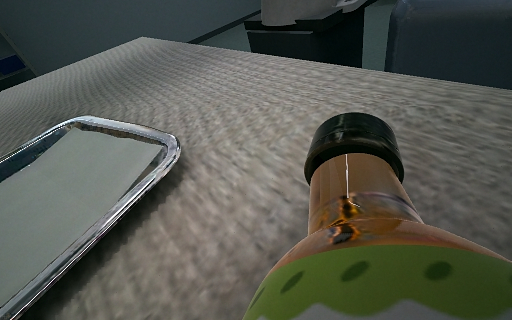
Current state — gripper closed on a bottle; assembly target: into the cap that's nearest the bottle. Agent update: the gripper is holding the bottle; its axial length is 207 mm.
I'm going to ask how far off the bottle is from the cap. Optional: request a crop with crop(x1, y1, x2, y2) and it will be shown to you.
crop(240, 50, 510, 320)
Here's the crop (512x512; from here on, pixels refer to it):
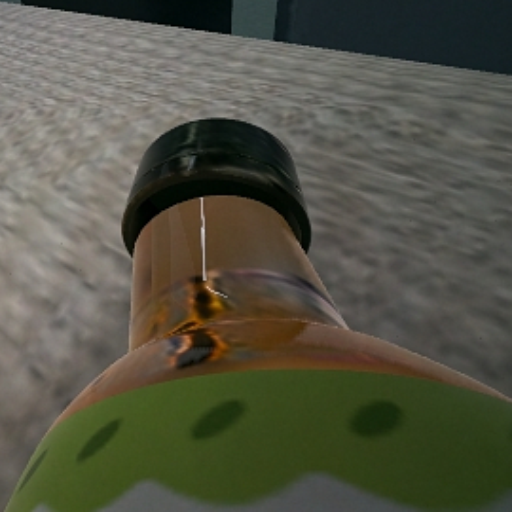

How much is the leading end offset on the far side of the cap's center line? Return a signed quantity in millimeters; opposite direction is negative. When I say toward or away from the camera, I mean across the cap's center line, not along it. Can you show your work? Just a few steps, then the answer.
Leading end at x=210, y=253, cap at x=209, y=241
Gap along the axis ≈ 3.3 mm
Pushed straight in, it lands at x=210, y=240
Its miss has a component of 1.0 px to the near side
Scale that way ≈ 3.89 px/mm
Offset = 1.0 / 3.89 = 0.3 mm
So: -0.3

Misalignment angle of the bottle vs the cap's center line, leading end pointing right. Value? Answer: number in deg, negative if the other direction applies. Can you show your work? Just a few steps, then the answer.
Leading end at x=210, y=253
30 mm back along its center line: x=250, y=426
If it were straight, that would be at x=204, y=424
The difference has a component of 45.7 px right
At about 8.68 px/mm, that's 45.7 / 8.68 = 5.3 mm
Its rear end leans asin(5.3 / 30) = 10° that way, so its leading end points left
So: -10

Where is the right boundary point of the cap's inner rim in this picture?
x=301, y=245

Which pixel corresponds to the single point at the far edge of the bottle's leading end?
x=209, y=301

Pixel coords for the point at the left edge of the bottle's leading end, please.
x=133, y=258

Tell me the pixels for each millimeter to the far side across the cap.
3.9

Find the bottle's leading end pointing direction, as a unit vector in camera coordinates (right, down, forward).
[0.13, -0.64, 0.75]

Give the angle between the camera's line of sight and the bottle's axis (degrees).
47°
